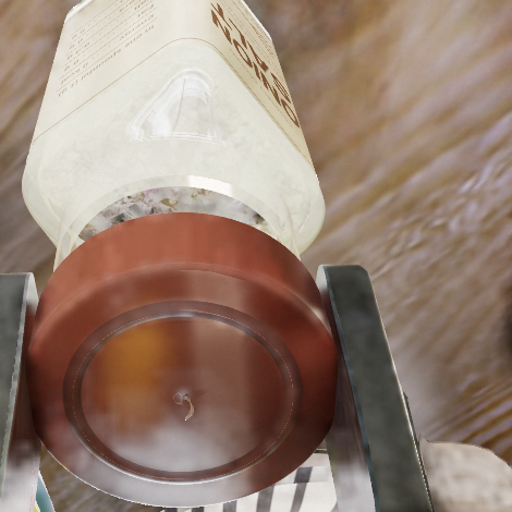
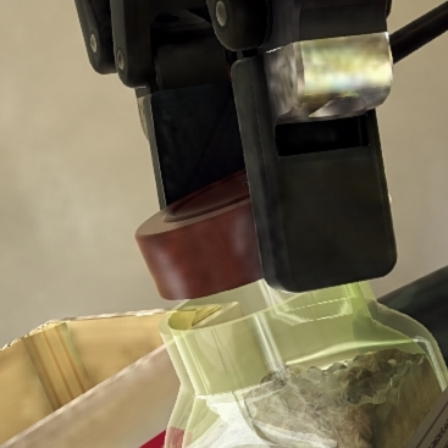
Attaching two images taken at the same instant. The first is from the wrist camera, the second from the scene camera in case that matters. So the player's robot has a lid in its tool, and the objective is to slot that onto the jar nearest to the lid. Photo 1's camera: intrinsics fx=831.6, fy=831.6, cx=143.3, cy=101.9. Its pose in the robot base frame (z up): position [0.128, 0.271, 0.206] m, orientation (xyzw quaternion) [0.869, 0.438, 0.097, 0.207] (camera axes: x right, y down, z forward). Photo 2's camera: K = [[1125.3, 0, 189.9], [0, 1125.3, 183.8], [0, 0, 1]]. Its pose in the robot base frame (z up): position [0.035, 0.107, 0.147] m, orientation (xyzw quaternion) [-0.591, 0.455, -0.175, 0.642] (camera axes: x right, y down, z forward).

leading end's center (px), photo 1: (179, 336)
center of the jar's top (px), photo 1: (177, 281)
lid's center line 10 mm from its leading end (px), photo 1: (181, 385)
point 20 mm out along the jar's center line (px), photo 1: (180, 376)
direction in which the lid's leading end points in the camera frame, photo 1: [0.01, -0.43, 0.90]
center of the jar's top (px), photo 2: (256, 287)
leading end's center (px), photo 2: (274, 245)
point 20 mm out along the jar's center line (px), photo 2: (214, 185)
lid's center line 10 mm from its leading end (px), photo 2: (253, 195)
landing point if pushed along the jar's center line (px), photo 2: (285, 272)
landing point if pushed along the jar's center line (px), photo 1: (179, 312)
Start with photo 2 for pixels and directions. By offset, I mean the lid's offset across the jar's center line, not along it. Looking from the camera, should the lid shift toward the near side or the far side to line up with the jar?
Near side
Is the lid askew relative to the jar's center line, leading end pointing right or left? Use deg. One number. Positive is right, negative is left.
1
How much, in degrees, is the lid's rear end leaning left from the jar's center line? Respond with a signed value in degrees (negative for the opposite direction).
1
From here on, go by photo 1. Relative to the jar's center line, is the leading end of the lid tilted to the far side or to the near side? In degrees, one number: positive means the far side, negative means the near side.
1
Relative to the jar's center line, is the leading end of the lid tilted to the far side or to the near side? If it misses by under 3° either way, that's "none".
none
